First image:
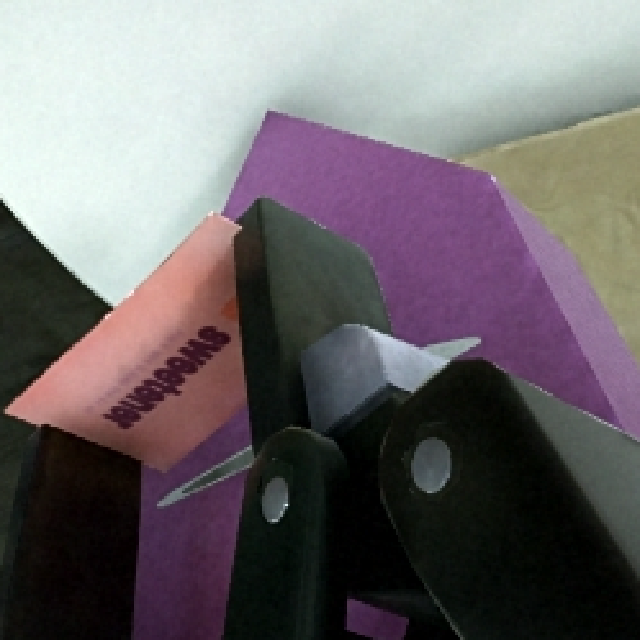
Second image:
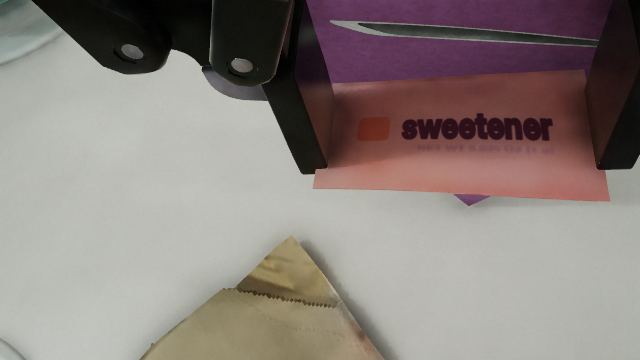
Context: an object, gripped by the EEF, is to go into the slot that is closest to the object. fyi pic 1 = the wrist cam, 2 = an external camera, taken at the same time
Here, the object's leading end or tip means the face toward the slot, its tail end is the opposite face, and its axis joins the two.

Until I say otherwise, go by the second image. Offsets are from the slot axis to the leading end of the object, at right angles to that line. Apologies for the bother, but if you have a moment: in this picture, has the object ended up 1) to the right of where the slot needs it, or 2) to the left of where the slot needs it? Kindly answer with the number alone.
2

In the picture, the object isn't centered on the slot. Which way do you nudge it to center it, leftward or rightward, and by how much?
Rightward, 4.3 mm

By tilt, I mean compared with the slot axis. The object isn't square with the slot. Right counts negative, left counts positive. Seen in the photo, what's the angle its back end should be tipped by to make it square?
9°

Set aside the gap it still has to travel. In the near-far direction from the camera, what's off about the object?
It's too near the camera.

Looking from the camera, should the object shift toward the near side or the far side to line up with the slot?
Far side

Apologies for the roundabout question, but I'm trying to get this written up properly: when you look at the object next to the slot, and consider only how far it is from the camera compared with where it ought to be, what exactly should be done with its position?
Move it farther from the camera

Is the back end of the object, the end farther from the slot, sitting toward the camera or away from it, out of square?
Toward the camera

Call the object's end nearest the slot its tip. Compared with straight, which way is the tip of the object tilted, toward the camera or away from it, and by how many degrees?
Away from the camera, 4°

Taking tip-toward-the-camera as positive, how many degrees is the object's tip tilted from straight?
-4 degrees
